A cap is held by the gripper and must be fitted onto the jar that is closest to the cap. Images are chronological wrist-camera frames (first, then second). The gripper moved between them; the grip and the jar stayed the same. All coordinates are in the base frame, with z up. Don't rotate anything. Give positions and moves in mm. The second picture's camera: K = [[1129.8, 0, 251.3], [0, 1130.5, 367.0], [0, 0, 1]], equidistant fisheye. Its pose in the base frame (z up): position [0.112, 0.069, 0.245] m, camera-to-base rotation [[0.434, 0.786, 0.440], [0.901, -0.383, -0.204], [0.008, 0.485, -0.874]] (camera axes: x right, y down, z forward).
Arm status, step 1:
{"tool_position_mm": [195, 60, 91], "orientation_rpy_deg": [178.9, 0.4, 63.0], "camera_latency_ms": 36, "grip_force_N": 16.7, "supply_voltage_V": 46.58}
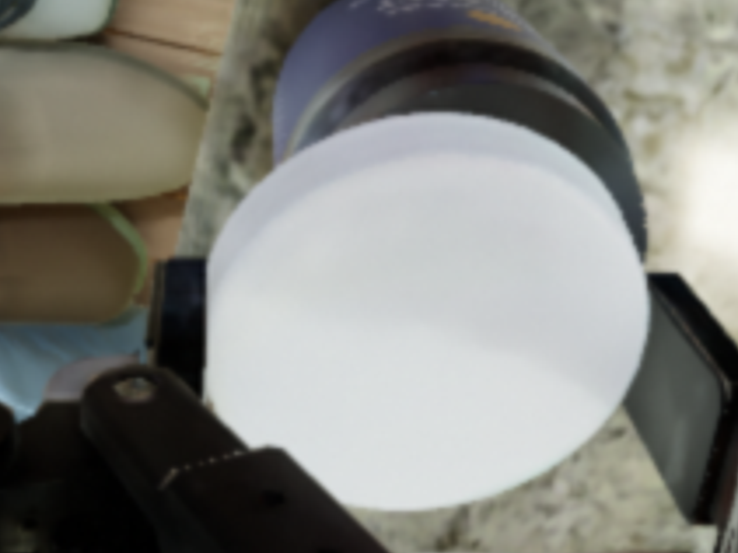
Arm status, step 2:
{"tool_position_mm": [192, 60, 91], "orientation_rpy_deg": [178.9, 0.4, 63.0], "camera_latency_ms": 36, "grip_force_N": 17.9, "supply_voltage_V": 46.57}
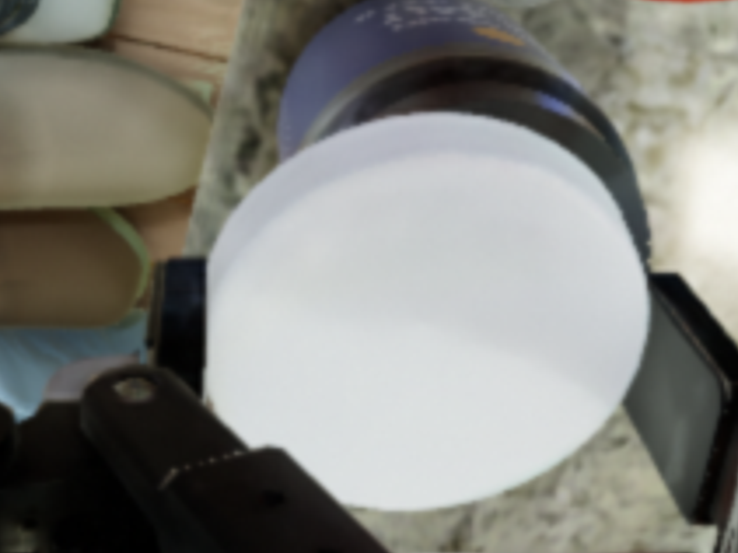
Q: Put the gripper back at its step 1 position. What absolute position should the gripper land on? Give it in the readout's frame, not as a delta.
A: [195, 60, 91]
